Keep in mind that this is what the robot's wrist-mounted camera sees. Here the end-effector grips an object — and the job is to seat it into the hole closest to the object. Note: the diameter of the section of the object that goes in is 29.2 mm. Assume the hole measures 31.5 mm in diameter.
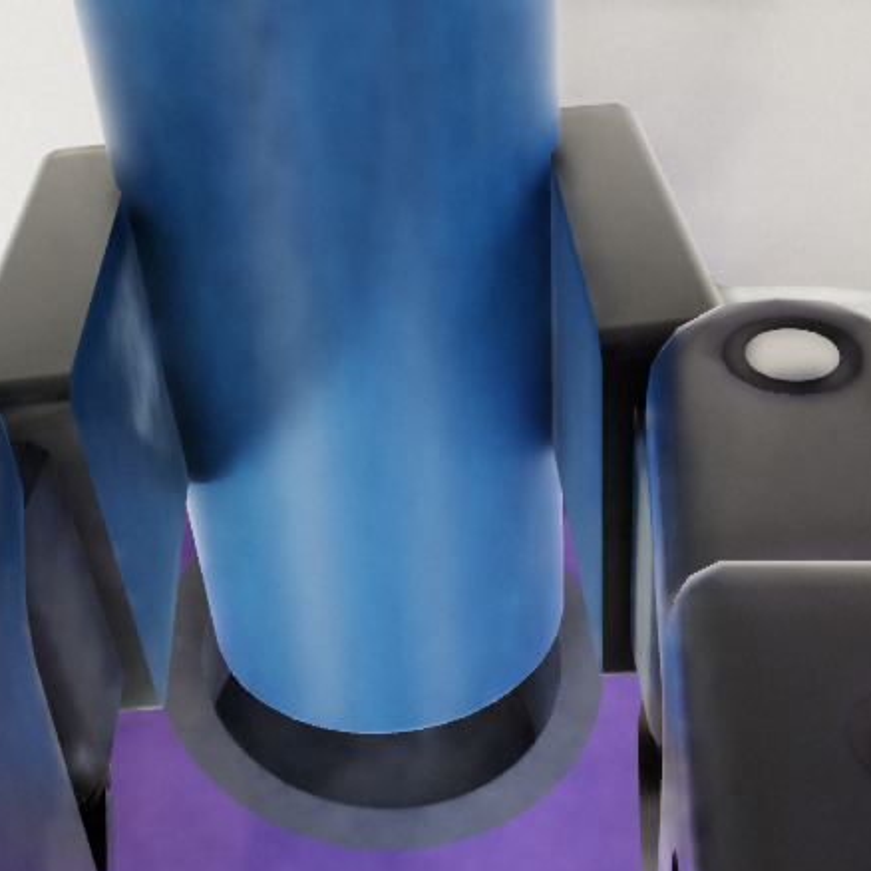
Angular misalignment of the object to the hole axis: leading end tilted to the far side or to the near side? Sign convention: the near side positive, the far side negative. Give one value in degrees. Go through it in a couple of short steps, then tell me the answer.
If it were straight, the object would be seen about 36° from end-on
It's seen about 48° from end-on
Its tail end leans 48 - 36 = 12° to the far side, so its leading end points to the near side
So: 12
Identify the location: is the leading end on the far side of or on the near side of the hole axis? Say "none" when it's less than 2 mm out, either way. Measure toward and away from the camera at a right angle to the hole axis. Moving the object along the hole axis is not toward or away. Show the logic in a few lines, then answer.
Leading end at [390, 612], hole at [383, 649]
Gap along the axis ≈ 5.9 mm
Pushed straight in, it lands at [385, 652]
Its miss has a component of 2.2 px to the near side
Scale that way ≈ 9.4 px/mm
Offset = 2.2 / 9.4 = 0.2 mm
So: none
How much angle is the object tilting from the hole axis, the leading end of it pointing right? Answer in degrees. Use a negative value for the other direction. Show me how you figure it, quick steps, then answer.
Leading end at [390, 612]
50 mm back along its center line: [320, 8]
If it were straight, that would be at [449, 95]
The difference has a component of 142.7 px left
At about 17.04 px/mm, that's 142.7 / 17.04 = 8.4 mm
Its tail end leans asin(8.4 / 50) = 10° that way, so its leading end points right
So: 10
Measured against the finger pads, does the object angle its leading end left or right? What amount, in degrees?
0 degrees
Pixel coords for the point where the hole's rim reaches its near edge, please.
[365, 808]
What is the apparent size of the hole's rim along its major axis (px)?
359
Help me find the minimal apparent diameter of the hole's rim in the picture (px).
296
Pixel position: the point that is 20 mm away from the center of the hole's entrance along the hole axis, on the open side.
[400, 501]
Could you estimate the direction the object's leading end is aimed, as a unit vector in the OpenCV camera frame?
[0.06, 0.73, 0.68]
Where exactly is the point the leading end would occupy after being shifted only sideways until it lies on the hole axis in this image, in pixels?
[387, 610]
